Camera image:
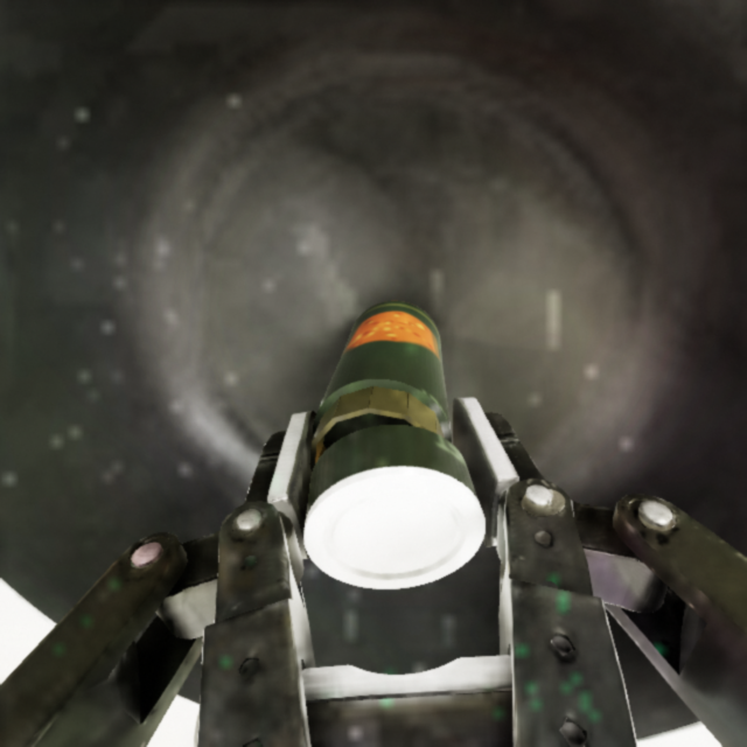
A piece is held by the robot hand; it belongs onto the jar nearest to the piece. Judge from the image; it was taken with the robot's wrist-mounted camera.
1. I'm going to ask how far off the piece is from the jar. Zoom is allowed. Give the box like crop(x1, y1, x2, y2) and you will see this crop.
crop(260, 350, 550, 640)
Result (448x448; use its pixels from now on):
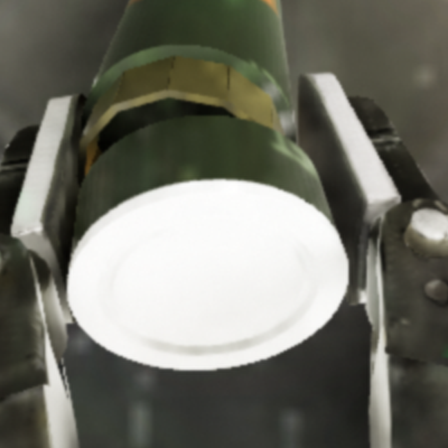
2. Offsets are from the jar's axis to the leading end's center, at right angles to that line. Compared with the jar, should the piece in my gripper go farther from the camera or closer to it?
It should go closer to the camera.
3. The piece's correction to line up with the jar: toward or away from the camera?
Toward
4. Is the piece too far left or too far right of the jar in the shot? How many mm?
Right, 4 mm
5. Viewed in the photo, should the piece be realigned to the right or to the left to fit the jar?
Left
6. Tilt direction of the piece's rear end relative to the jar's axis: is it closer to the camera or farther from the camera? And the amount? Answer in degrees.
Farther, 3°
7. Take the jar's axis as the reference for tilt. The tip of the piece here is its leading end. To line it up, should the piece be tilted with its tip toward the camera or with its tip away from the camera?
Tilt it 3° with its tip away from the camera.
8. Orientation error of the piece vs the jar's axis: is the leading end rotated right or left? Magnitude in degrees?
Left, 9°
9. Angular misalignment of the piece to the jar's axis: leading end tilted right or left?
Left
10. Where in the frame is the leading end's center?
[200, 212]
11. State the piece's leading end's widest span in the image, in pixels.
246 px
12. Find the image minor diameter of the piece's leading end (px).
176 px
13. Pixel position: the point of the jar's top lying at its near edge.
[191, 91]
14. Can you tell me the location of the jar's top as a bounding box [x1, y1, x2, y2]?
[76, 91, 289, 261]
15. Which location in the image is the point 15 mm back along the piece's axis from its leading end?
[208, 293]
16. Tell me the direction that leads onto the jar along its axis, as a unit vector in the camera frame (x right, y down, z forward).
[0.11, -0.45, 0.89]
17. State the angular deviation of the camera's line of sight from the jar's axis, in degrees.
41°
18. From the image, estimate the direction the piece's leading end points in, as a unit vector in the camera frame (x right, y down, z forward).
[-0.04, -0.51, 0.86]
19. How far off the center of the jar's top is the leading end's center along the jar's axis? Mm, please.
4 mm
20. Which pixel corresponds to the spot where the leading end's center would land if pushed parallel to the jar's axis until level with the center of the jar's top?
[202, 194]
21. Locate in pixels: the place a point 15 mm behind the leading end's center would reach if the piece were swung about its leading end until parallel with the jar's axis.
[192, 288]
